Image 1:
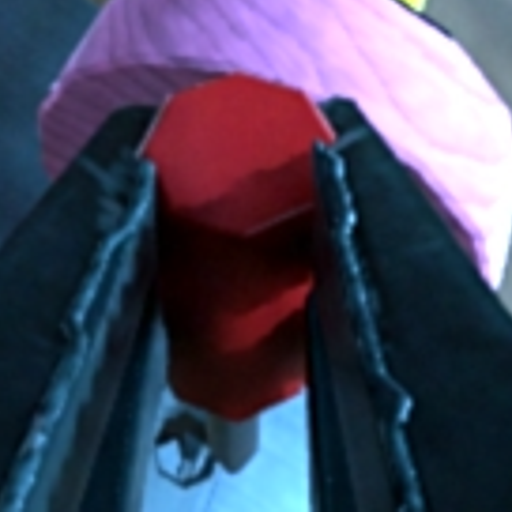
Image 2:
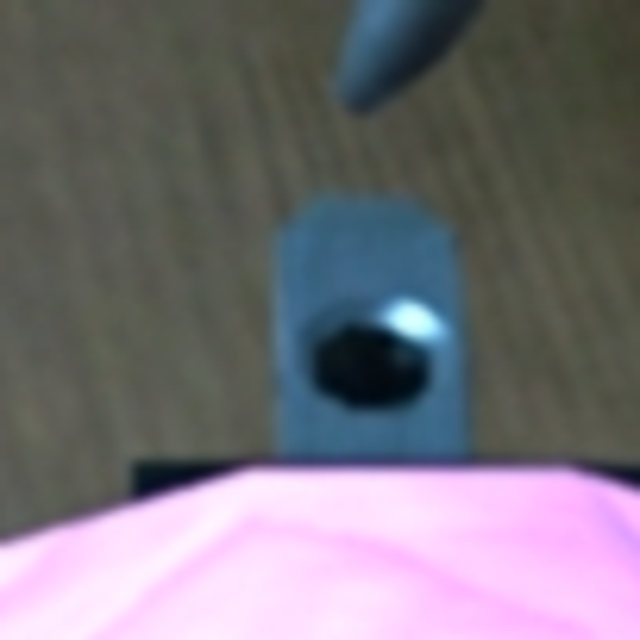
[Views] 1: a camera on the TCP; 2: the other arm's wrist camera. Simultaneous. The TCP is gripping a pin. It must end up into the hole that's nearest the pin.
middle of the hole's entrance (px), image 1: (186, 443)
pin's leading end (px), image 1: (233, 463)
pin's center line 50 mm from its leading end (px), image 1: (239, 197)
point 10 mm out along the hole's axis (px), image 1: (222, 427)
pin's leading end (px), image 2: (352, 100)
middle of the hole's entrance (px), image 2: (373, 354)
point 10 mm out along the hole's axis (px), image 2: (377, 213)
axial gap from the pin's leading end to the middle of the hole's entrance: 13.9 mm
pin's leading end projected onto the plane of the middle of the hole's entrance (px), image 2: (348, 304)
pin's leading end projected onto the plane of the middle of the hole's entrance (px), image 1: (182, 483)
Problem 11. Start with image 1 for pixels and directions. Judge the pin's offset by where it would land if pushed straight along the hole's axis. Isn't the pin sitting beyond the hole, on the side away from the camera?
No
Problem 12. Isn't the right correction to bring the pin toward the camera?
No
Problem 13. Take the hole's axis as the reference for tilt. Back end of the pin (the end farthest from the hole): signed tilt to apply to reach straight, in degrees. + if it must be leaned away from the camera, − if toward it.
19°
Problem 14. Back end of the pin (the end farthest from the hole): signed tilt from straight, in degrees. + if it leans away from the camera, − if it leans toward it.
-19°
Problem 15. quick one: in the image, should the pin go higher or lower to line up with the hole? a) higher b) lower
a
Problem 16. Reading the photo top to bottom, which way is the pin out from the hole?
Toward the bottom
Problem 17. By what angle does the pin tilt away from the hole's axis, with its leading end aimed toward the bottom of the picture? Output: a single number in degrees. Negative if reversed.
21
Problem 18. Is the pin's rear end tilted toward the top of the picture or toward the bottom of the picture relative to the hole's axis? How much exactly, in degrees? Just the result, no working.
up, 21°
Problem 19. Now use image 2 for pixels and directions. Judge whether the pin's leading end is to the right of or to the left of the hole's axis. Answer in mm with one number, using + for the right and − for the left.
-1.5
